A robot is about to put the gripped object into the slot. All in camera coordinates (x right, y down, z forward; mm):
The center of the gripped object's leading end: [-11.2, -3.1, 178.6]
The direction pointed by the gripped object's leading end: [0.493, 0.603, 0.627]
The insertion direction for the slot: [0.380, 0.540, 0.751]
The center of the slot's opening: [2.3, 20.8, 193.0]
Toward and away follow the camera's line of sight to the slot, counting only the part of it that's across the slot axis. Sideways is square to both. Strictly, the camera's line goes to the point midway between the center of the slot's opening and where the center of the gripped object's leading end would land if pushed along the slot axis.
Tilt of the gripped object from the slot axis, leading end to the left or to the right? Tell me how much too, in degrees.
3° right

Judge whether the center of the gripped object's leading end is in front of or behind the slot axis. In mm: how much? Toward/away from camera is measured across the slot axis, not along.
10.8 mm behind

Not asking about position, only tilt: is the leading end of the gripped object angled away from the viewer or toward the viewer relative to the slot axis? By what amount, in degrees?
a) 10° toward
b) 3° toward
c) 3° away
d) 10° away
a
